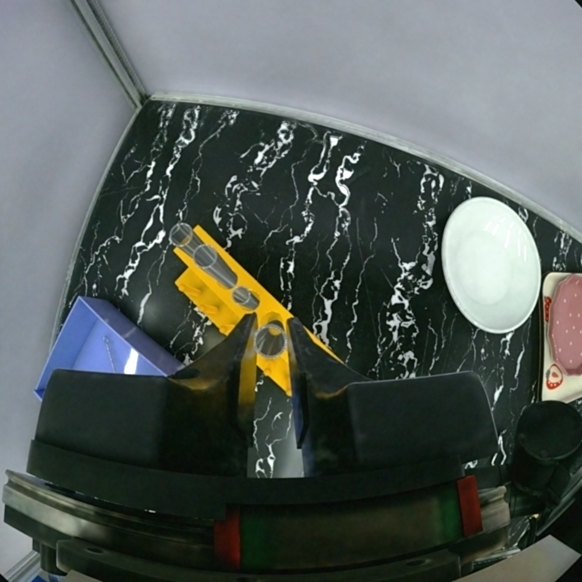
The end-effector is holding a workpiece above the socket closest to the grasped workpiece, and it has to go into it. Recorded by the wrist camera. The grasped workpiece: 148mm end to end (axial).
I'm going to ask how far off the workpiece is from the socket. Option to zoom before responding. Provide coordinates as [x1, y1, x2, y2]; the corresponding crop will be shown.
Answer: [220, 290, 320, 390]
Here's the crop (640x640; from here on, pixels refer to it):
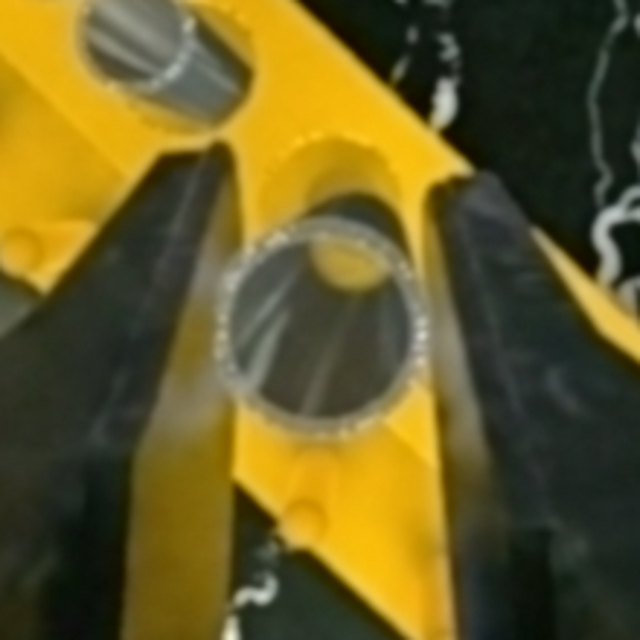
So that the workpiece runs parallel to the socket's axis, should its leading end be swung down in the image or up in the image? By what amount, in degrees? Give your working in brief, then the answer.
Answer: Leading end at [356, 240]
50 mm back along its center line: [349, 258]
If it were straight, that would be at [350, 250]
The difference has a component of 7.9 px down in the image
At about 8.31 px/mm, that's 7.9 / 8.31 = 1.0 mm
Its tail end leans asin(1.0 / 50) = 1° that way, so its leading end points up in the image
So: 1 deg down
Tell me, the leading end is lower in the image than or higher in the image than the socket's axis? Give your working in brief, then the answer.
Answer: Leading end at [356, 240], socket at [331, 203]
Gap along the axis ≈ 22.5 mm
Pushed straight in, it lands at [358, 237]
Its miss has a component of 33.8 px down in the image
Scale that way ≈ 6.32 px/mm
Offset = 33.8 / 6.32 = 5.3 mm
So: lower
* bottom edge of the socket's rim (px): [331, 273]
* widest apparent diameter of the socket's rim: 140 px
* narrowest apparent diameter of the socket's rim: 137 px
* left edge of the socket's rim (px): [261, 203]
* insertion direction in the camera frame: [-0.04, 0.10, 0.99]
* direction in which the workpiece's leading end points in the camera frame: [-0.03, 0.08, 1.00]
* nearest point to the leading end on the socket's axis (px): [327, 204]
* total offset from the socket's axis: 6.8 mm
